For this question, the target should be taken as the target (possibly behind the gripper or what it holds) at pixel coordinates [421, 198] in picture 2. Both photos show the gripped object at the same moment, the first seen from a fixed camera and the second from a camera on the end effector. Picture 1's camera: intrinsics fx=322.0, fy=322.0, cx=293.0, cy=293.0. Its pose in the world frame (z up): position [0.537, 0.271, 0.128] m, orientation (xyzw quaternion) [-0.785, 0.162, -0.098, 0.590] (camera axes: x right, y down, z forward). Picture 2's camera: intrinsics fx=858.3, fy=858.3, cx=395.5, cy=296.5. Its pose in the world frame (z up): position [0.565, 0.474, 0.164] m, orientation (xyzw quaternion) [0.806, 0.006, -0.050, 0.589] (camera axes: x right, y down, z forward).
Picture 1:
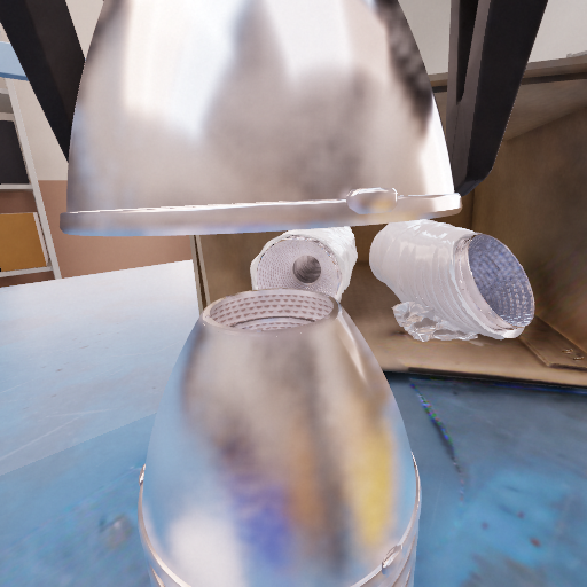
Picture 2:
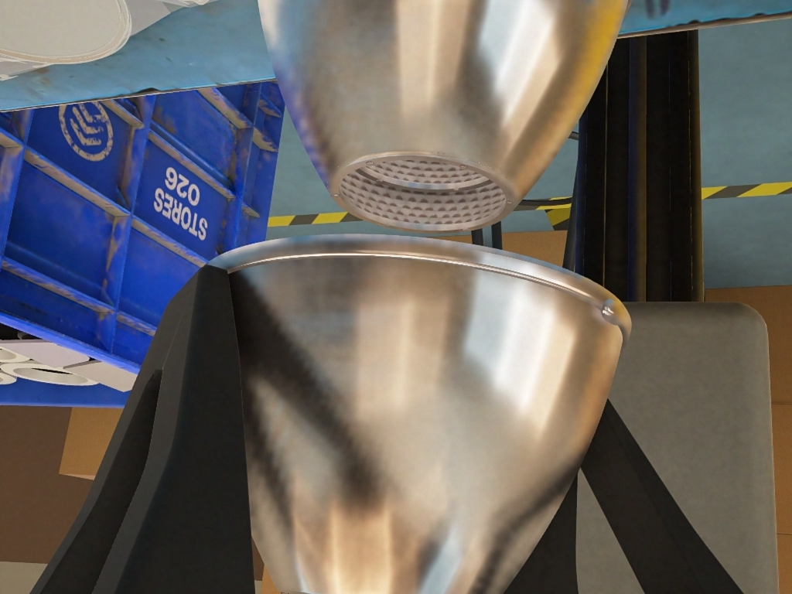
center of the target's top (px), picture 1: (272,305)
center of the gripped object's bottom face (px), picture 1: (268,217)
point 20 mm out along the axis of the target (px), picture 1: (267,218)
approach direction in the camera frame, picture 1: [0.04, 0.96, 0.28]
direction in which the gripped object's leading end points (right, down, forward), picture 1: [0.05, 0.96, 0.27]
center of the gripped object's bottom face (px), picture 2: (409,317)
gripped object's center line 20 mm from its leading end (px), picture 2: (398,436)
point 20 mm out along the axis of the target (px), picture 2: (412,310)
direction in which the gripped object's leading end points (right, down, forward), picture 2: [0.09, -0.95, 0.31]
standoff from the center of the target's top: 20 mm
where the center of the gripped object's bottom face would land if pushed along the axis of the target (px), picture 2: (419,205)
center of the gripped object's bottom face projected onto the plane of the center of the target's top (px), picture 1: (274,309)

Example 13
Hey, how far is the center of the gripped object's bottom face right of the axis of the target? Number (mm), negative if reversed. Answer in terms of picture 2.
0

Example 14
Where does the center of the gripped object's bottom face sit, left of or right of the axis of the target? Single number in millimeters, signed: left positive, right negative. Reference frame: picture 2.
0

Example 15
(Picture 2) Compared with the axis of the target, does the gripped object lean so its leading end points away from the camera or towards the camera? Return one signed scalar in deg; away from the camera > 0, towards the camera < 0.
0.7

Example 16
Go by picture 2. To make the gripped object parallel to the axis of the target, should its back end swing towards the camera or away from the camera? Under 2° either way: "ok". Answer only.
ok

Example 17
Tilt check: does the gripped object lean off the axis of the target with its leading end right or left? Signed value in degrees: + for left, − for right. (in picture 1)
-0.5

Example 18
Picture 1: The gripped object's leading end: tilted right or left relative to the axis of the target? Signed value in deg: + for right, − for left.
0.5
